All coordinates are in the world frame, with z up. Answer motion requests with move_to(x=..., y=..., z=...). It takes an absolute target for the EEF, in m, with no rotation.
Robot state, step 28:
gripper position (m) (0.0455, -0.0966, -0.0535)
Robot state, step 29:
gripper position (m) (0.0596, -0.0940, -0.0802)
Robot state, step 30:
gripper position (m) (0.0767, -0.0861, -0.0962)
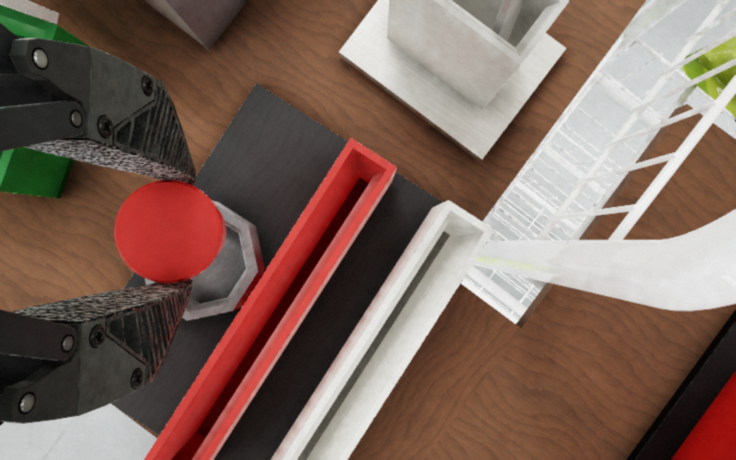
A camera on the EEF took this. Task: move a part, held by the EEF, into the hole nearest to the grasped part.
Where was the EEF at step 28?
(0.0455, -0.0966, -0.0535)

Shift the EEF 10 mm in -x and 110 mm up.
move_to(x=0.0667, y=-0.0861, z=0.0138)
